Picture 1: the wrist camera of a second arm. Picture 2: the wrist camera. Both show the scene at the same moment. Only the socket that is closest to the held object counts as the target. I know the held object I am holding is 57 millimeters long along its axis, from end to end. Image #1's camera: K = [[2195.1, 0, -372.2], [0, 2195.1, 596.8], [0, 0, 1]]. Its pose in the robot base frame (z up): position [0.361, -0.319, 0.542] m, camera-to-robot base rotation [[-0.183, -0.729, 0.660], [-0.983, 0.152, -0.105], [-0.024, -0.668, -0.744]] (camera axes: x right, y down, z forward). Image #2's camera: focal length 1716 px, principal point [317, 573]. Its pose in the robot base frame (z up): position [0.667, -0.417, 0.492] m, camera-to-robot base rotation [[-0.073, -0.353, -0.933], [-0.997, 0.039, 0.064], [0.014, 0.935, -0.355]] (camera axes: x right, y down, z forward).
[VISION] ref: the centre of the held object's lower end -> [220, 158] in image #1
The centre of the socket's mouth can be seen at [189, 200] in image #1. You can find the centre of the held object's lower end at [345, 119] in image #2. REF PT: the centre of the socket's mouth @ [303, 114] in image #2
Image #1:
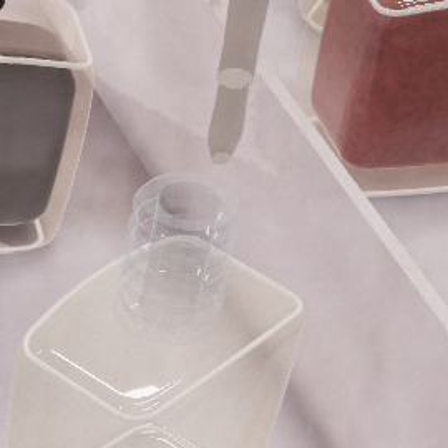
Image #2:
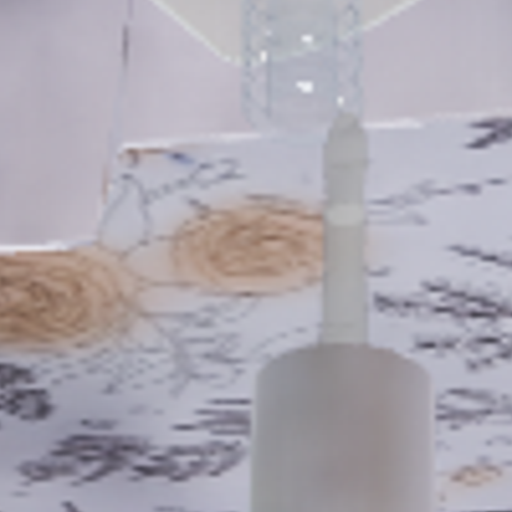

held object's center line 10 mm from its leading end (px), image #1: [235, 78]
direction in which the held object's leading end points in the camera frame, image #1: [0.05, 0.67, 0.74]
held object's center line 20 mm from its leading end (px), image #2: [344, 313]
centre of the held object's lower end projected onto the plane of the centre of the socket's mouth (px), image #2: [345, 93]
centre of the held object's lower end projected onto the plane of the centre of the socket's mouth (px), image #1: [216, 179]

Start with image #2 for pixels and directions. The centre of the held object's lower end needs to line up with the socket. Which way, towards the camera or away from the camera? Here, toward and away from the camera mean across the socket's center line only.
away

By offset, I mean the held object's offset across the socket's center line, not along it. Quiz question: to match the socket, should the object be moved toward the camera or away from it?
Away from it

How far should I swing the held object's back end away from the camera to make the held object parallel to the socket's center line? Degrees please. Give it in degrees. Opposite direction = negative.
1

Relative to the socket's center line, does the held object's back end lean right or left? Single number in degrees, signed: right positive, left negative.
-2

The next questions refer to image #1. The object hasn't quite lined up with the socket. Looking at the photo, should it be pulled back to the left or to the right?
It should be pulled back to the left.

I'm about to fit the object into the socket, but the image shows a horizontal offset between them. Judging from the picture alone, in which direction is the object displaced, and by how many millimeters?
Right, 2.3 mm.

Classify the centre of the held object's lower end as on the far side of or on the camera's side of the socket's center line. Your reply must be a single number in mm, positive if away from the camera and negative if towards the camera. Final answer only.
4.4

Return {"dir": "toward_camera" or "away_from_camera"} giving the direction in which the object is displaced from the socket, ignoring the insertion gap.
{"dir": "away_from_camera"}
